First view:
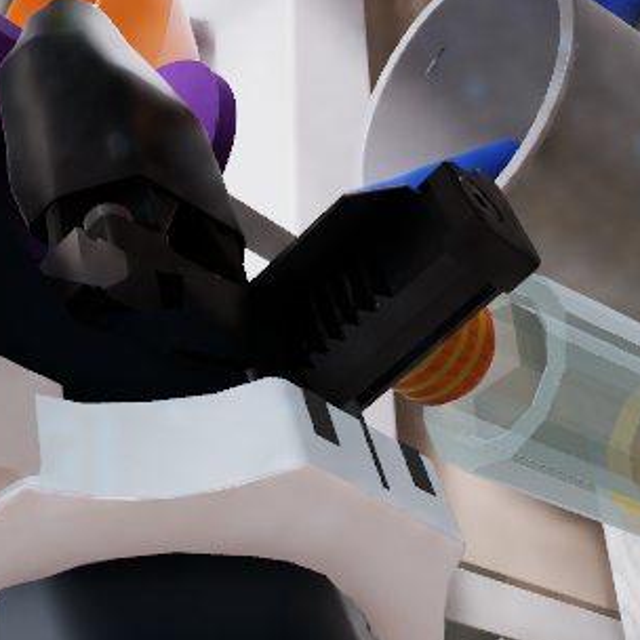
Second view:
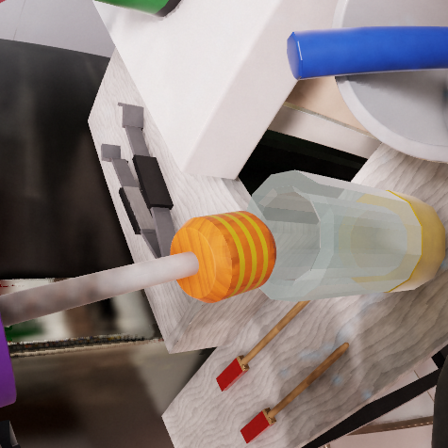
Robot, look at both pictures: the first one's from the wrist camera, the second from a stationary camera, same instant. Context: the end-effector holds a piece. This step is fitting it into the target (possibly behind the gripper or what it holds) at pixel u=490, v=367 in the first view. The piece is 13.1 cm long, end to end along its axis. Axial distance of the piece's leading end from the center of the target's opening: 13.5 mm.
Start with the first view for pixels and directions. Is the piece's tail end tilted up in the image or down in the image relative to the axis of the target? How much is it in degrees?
6 deg up
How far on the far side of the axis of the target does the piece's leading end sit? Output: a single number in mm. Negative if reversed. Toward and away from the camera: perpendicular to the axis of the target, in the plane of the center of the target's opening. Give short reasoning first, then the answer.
The first view: leading end at (455, 354), target at (490, 367)
The second view: leading end at (252, 248), target at (282, 236)
Let g be the gap along the axis, d the offset away from the first view's camera, and s the offset downward in the first view
s ≈ 0.4 mm
In the first view it looks 8.0 mm out along the axis: 0.8 g + 0.61 d = 8.0
In the second view it looks 4.6 mm across the axis (down is positive): -1.0 d + 0.03 s = 4.6
Solving: g = 13.5 mm, d = -4.6 mm
Answer: -4.6
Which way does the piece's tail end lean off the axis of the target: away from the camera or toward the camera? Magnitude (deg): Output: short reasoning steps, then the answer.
If it were straight, the piece would be seen about 54° from end-on
It's seen about 45° from end-on
Its tail end leans 54 - 45 = 9° toward the camera, so its leading end points away from the camera
Answer: 9 deg toward
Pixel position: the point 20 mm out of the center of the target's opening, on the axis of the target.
(421, 338)
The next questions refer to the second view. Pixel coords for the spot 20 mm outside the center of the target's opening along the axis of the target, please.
(238, 234)
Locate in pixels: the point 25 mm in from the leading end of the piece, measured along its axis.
(193, 262)
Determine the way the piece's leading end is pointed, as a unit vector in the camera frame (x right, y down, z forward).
[0.68, -0.20, 0.71]
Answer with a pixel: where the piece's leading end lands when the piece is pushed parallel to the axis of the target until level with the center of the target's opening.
(281, 248)
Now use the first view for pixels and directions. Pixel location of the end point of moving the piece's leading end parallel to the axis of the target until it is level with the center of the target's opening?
(501, 374)
